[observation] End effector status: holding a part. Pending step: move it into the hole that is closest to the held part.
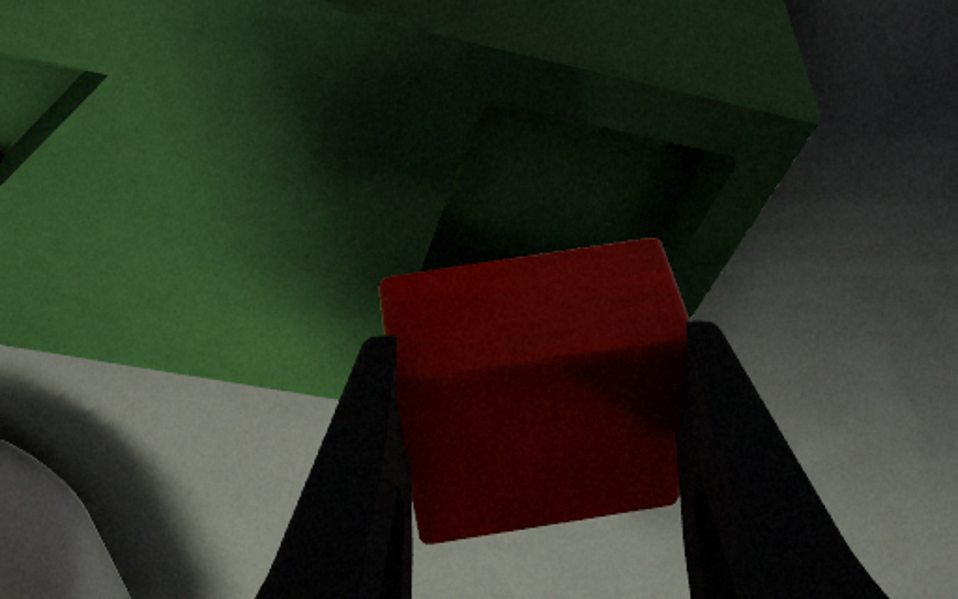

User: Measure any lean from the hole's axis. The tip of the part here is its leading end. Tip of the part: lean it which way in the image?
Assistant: Right
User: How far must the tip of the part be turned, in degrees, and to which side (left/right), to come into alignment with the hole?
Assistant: 8 degrees, right
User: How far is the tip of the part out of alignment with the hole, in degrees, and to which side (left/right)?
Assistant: 8 degrees, left
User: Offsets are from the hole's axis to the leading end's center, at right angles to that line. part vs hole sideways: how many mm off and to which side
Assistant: 6.6 mm, left
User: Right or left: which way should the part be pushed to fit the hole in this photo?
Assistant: It should be pushed to the right.
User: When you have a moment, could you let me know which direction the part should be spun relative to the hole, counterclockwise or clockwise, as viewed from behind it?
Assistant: Clockwise
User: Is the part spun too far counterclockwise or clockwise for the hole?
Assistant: Counterclockwise
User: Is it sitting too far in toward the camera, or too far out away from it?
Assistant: Too far in toward the camera
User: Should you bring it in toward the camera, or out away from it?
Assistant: Out away from it
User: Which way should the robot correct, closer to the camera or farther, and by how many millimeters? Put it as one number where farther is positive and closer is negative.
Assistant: +3.5 mm
